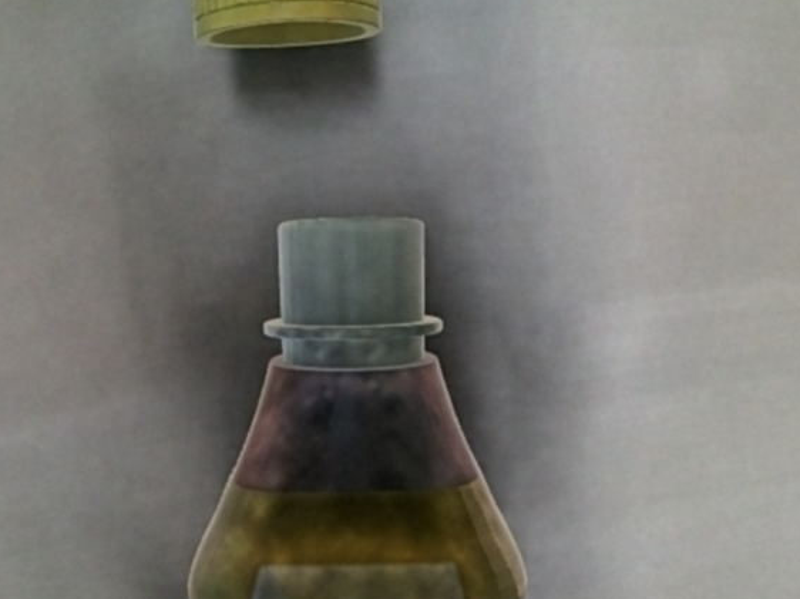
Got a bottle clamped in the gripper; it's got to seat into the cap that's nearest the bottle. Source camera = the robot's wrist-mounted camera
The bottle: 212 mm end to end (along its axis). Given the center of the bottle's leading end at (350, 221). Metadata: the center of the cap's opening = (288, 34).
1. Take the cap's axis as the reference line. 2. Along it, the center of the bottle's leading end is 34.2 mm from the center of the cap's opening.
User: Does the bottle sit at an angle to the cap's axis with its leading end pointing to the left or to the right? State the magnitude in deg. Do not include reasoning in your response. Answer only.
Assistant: 1° right
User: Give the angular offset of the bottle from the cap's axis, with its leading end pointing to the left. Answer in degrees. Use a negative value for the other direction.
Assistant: -1
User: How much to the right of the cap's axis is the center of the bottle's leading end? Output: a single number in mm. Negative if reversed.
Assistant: 9.4
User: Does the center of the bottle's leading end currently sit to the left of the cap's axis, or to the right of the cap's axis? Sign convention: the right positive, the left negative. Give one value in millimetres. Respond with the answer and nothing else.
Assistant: 9.4
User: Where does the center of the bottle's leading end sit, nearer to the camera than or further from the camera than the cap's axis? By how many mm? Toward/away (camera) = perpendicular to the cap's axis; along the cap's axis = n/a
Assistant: 2.2 mm further
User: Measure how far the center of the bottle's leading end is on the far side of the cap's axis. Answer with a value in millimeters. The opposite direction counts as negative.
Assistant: 2.2
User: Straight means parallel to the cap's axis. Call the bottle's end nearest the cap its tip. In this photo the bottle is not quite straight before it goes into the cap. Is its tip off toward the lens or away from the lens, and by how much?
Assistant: Away from the lens, 11°
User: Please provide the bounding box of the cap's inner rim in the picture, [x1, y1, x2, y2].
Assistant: [209, 21, 367, 45]
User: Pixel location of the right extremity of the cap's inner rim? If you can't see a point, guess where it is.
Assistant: (367, 31)
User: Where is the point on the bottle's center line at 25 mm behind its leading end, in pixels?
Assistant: (353, 357)
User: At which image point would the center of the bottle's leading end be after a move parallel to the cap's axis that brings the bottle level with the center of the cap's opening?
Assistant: (345, 33)
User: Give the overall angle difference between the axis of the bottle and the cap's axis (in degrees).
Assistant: 11
